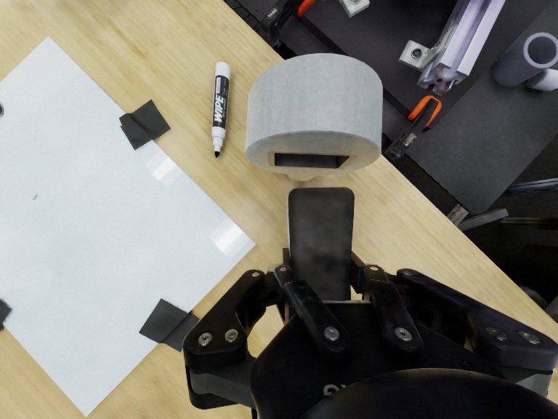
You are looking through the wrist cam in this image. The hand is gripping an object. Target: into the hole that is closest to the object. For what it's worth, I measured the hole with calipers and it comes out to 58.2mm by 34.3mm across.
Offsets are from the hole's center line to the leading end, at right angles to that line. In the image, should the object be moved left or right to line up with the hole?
Left
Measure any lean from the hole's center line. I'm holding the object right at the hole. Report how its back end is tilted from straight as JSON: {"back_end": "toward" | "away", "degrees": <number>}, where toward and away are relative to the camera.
{"back_end": "away", "degrees": 7.6}
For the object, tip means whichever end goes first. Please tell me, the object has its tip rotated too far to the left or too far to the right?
Too far to the left.
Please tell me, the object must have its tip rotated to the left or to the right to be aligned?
To the right.
